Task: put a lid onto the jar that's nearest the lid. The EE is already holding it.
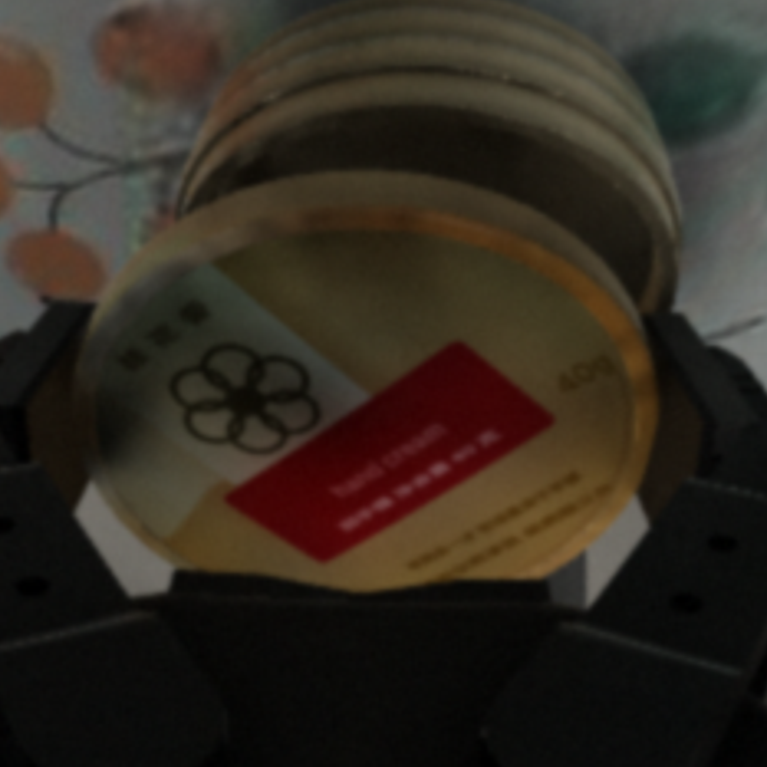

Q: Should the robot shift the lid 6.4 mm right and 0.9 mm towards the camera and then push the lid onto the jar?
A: No. Swing the lid's rear end 4.0° left and 13.8° away from the camera, pivoting on its leading end. Then make that move, and guide it straight on.

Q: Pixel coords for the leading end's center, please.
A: (365, 413)

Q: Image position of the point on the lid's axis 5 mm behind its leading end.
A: (365, 440)

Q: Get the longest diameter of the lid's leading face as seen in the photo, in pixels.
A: 567 px

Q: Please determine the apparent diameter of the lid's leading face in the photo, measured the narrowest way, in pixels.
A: 414 px

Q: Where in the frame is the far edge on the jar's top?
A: (407, 429)

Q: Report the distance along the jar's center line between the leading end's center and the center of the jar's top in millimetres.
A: 19.8 mm

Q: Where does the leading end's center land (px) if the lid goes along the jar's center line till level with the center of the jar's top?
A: (378, 296)
